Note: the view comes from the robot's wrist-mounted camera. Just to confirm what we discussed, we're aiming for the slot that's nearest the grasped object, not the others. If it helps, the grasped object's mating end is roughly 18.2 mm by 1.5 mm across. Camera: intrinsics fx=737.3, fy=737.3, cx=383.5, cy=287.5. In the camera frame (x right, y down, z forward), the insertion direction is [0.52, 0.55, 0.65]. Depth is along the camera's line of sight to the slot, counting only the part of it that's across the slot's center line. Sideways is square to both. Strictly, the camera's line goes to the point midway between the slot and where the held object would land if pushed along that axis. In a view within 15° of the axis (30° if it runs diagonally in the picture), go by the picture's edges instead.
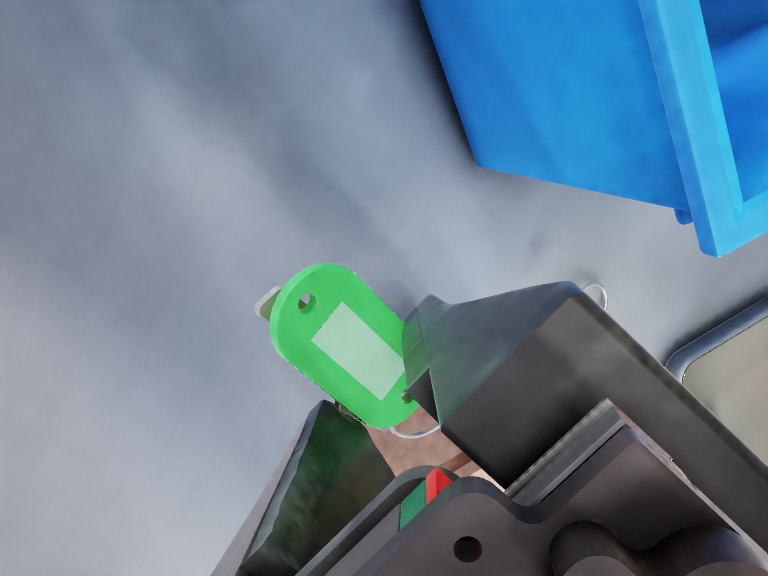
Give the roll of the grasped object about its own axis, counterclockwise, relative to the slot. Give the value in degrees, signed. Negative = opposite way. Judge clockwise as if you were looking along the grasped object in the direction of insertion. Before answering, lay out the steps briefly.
Across its leading end, its midline runs from [426, 438] to [457, 412]
Matched to the slot, that would run from [425, 435] to [458, 415]
So it's rolled about 10° counterclockwise
=> +10
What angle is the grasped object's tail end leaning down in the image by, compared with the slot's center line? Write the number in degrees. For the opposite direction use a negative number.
+1
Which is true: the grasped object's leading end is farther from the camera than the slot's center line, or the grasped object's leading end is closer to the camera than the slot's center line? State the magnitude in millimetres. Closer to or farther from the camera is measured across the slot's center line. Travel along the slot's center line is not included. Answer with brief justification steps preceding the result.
Leading end at [441, 425], slot at [437, 473]
Gap along the axis ≈ 14.3 mm
Pushed straight in, it lands at [468, 449]
Its miss has a component of 8.1 px closer to the camera
Scale that way ≈ 3.24 px/mm
Offset = 8.1 / 3.24 = 2.5 mm
=> Closer, 2.5 mm
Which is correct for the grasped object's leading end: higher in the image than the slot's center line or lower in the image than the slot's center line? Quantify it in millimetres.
Higher, 9.7 mm
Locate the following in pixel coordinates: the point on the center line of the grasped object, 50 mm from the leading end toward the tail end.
[317, 320]
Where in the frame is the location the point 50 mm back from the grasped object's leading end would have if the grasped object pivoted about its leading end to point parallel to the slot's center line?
[323, 317]
